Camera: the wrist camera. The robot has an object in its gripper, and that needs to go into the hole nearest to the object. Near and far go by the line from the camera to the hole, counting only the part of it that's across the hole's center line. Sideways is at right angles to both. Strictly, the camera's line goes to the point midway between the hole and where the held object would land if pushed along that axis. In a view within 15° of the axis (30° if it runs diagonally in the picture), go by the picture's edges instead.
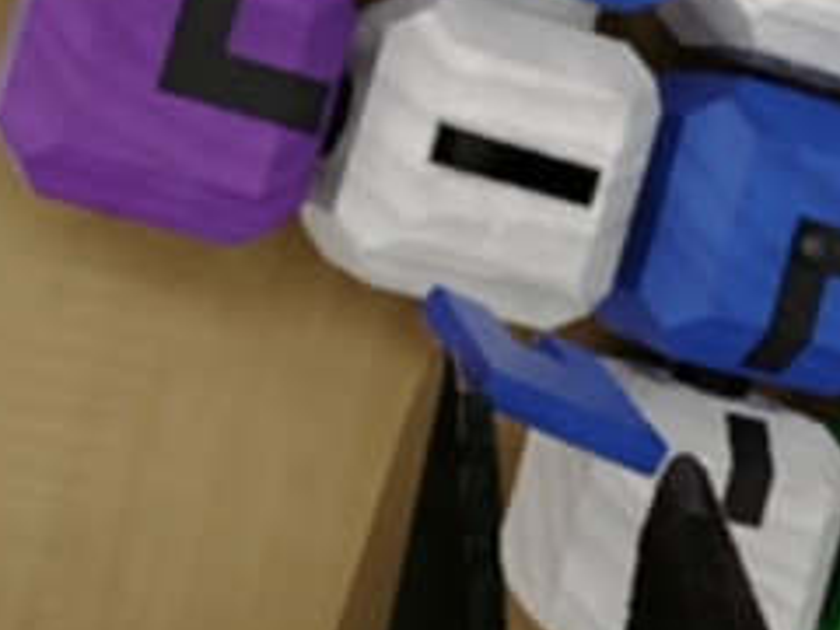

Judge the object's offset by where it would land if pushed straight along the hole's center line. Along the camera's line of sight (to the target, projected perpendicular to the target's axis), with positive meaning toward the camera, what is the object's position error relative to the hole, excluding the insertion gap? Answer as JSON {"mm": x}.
{"mm": 2.1}
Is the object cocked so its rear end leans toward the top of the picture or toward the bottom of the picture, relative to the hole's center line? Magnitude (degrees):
11° down
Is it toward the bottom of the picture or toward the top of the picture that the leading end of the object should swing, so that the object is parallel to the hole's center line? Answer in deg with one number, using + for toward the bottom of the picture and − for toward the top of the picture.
11
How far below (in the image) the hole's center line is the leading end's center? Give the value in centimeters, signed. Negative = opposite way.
1.35
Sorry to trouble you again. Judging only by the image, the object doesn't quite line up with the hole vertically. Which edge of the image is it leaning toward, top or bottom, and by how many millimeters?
Bottom, 13.5 mm
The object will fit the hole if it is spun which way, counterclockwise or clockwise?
counterclockwise
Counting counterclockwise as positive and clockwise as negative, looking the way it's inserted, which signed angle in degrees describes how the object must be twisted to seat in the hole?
9°
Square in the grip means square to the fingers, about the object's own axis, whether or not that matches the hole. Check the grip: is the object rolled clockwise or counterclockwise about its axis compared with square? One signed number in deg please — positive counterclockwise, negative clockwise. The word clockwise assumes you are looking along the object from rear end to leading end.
-8
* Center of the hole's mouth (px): (518, 166)
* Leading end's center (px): (500, 322)
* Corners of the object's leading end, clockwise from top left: (429, 277), (579, 345), (568, 366), (417, 299)
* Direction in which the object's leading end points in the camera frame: [-0.26, -0.25, 0.93]
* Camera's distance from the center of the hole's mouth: 18.2 cm
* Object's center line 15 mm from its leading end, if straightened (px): (559, 354)
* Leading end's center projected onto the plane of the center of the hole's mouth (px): (445, 294)
